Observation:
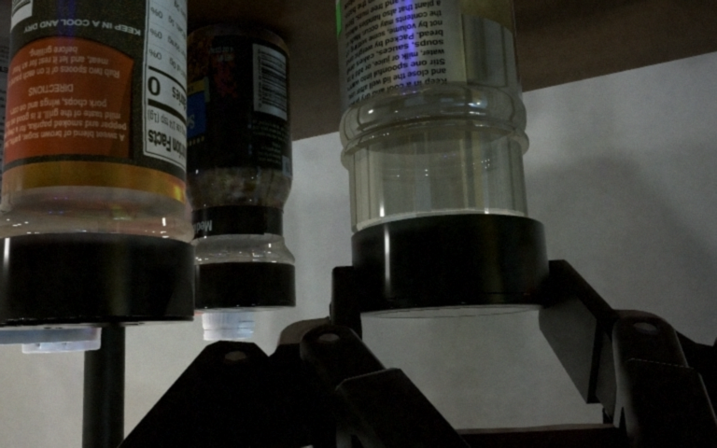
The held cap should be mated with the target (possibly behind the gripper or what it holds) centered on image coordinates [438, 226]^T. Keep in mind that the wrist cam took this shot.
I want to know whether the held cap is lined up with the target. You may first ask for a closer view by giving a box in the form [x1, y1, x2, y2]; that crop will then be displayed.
[250, 70, 610, 430]
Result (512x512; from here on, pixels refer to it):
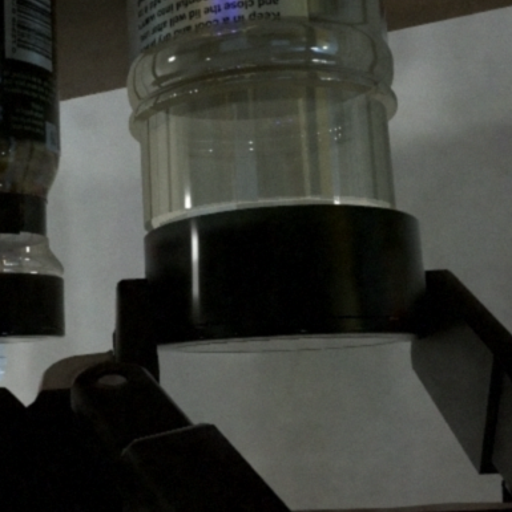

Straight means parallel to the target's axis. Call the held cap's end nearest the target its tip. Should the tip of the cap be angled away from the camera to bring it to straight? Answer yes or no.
no

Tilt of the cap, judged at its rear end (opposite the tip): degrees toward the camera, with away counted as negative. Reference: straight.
2°

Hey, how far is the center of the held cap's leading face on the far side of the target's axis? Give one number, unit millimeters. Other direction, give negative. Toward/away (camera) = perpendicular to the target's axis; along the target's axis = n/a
-2.2

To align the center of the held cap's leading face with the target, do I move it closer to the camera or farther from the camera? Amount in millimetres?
farther, 2.2 mm
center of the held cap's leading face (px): (278, 234)
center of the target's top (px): (268, 222)
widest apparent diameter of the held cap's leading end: 276 px
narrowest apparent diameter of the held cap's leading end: 50 px
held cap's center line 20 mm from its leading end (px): (285, 334)
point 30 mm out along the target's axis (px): (278, 370)
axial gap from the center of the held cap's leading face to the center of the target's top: 3.0 mm
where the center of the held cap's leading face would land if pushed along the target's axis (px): (277, 219)
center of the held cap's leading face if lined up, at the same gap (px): (269, 236)
